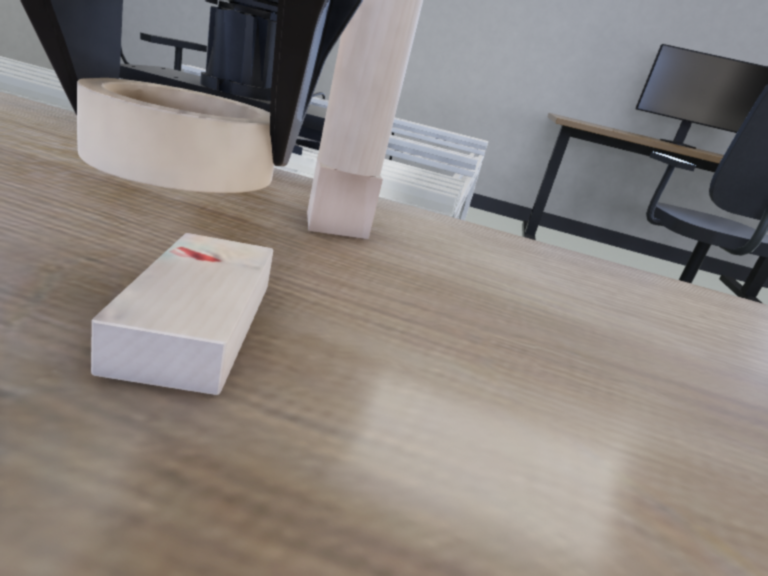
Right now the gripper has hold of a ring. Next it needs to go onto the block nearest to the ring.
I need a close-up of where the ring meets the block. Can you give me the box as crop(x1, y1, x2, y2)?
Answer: crop(0, 30, 390, 420)
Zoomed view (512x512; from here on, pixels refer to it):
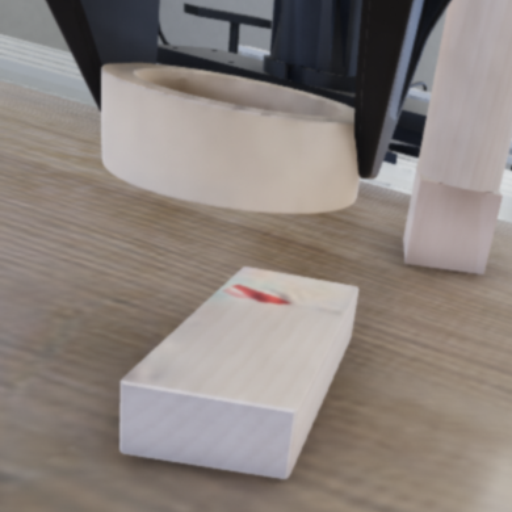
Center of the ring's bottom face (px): (238, 178)
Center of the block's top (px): (264, 322)
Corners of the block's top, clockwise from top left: (116, 379), (241, 263), (360, 286), (298, 410)
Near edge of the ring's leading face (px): (233, 210)
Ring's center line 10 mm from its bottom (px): (242, 121)
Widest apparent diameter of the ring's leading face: 257 px
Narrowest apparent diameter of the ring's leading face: 57 px
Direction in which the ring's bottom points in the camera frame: [-0.23, 0.89, 0.39]
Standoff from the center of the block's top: 30.7 mm
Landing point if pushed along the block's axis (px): (230, 331)
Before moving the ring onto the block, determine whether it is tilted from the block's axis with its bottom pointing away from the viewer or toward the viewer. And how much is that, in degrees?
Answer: 1° toward
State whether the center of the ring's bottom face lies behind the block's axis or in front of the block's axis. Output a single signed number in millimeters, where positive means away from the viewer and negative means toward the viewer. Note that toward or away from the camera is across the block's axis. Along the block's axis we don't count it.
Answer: -4.9
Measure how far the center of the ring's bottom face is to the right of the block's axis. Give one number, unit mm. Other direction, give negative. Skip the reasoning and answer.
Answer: -6.4
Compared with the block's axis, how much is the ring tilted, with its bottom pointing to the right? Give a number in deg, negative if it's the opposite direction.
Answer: -1
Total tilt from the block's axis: 1°
